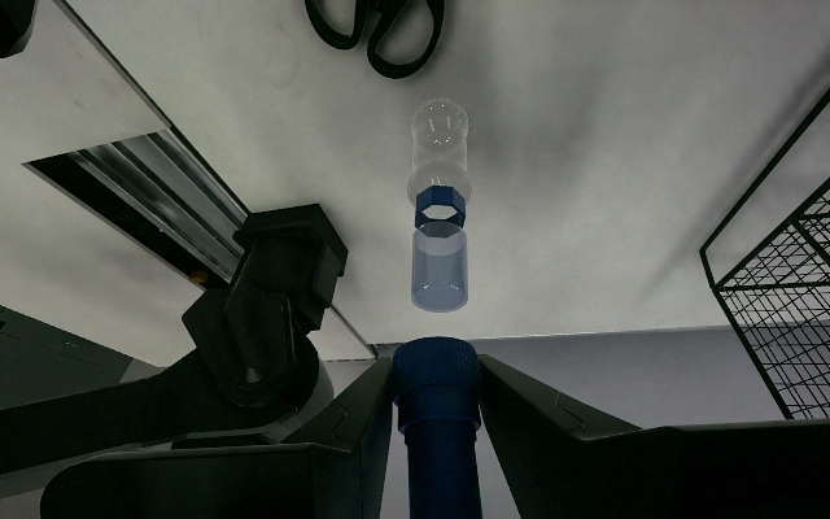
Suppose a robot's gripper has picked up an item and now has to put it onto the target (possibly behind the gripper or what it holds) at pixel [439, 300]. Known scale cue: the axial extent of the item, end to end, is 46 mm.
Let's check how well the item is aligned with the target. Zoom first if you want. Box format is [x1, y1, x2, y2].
[260, 190, 580, 510]
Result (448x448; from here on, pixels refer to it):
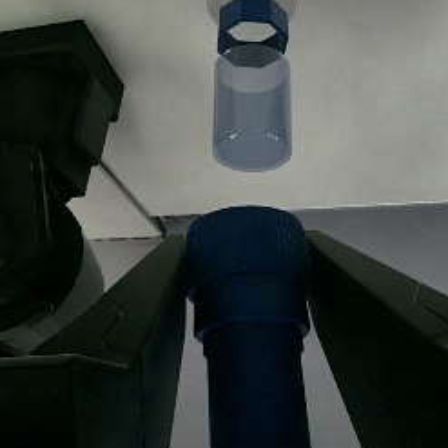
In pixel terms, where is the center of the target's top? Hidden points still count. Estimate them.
(251,154)
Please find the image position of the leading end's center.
(244,233)
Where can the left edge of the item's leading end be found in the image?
(185,236)
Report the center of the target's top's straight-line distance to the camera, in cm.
11.6 cm
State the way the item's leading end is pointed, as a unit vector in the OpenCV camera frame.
[-0.03, -0.74, 0.67]
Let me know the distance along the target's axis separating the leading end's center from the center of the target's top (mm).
19.5 mm
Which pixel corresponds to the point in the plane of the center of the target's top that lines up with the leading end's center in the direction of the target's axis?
(245,161)
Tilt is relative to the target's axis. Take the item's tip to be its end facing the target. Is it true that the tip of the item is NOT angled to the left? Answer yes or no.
no
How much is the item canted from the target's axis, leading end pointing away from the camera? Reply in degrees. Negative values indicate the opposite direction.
5.1
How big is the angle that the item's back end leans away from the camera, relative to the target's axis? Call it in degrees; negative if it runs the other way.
-5.1
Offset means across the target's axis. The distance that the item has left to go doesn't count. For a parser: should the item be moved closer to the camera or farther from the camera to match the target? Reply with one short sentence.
It should be moved closer to the camera.
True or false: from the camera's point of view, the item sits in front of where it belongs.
False
